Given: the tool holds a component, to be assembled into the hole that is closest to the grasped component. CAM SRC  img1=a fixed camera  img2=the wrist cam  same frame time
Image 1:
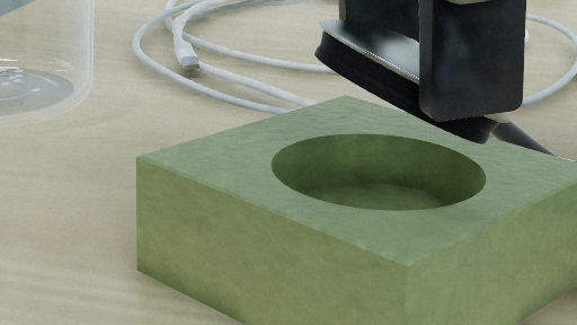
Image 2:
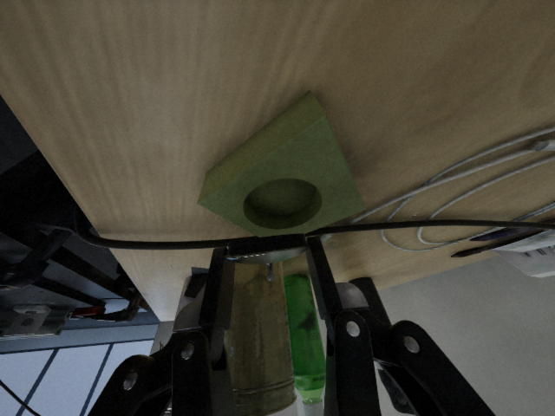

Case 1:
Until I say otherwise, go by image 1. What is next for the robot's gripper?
Tilt the component's back end 23° to the left and 11° nearer to the camera, pivoting on its leading end. Move the component 3.9 mm to the left and 11.7 mm further from the camera. Then slide it straight in.
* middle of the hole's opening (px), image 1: [377, 168]
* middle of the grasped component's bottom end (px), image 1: [399, 98]
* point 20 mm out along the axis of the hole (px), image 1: [383, 93]
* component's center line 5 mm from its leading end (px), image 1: [409, 80]
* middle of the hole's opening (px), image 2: [282, 208]
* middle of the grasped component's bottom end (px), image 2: [267, 238]
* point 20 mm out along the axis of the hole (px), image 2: [286, 233]
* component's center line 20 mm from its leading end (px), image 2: [270, 273]
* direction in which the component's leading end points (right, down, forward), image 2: [-0.12, -0.97, 0.22]
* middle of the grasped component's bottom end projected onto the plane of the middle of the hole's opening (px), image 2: [265, 209]
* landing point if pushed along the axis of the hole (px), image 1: [392, 186]
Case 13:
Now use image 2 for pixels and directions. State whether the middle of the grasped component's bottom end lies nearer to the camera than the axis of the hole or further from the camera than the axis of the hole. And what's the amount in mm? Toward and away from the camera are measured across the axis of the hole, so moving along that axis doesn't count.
nearer, 0.6 mm
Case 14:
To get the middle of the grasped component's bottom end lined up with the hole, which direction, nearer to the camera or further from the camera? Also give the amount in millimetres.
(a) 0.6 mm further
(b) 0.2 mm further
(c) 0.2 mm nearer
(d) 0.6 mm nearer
a
